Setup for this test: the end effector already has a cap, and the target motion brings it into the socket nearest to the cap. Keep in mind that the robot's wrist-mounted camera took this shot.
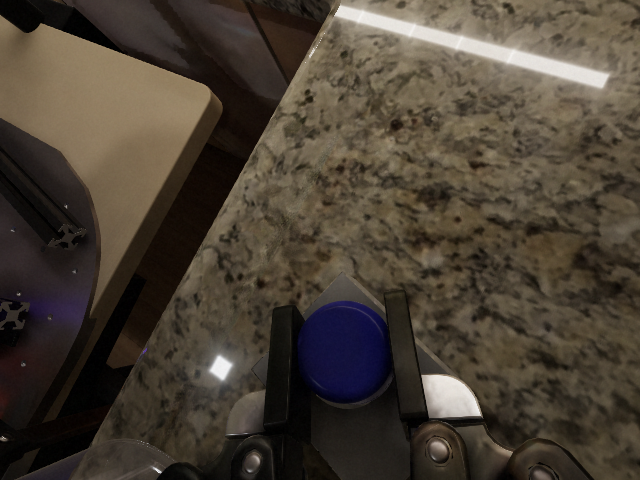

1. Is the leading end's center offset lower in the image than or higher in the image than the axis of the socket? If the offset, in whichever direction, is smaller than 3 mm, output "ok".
ok

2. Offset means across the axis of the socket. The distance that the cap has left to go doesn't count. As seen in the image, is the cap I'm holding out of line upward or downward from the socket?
upward

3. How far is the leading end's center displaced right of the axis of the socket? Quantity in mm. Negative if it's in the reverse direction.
+4.3

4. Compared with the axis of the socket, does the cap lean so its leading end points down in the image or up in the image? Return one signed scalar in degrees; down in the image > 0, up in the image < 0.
+14.2
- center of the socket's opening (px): (344, 361)
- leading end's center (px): (352, 357)
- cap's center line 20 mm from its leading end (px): (342, 348)
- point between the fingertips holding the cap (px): (343, 312)
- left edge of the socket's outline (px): (302, 360)
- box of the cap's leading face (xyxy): [311, 315, 396, 404]
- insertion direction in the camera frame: [0.24, 0.20, 0.95]
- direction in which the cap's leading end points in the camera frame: [0.24, 0.44, 0.87]
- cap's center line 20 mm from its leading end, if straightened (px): (342, 365)
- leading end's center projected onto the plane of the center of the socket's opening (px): (355, 355)
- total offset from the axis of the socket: 4.8 mm
